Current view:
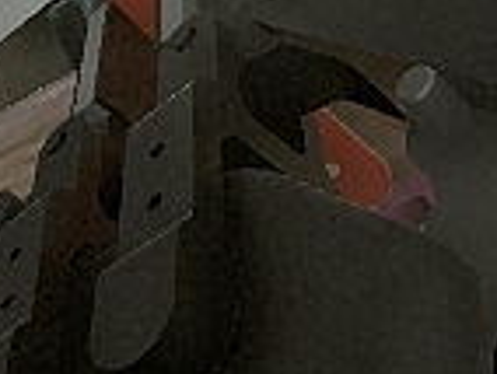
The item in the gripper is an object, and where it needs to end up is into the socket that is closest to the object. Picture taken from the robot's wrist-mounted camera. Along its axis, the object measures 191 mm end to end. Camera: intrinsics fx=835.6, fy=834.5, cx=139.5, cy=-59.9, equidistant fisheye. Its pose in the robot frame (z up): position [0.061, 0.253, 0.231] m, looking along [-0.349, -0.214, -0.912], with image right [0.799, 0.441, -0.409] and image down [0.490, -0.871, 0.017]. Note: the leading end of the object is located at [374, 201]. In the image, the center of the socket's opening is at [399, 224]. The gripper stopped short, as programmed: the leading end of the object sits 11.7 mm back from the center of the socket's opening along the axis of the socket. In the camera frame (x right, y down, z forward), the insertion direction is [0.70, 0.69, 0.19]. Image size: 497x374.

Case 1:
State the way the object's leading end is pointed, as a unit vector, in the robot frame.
[0.81, -0.32, -0.49]
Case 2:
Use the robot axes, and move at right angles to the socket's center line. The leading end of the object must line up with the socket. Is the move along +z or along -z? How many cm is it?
-z, 0.13 cm
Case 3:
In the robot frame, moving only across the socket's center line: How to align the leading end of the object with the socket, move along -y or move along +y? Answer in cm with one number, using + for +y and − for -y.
-0.02
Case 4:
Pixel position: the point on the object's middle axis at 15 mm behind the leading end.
[336, 167]
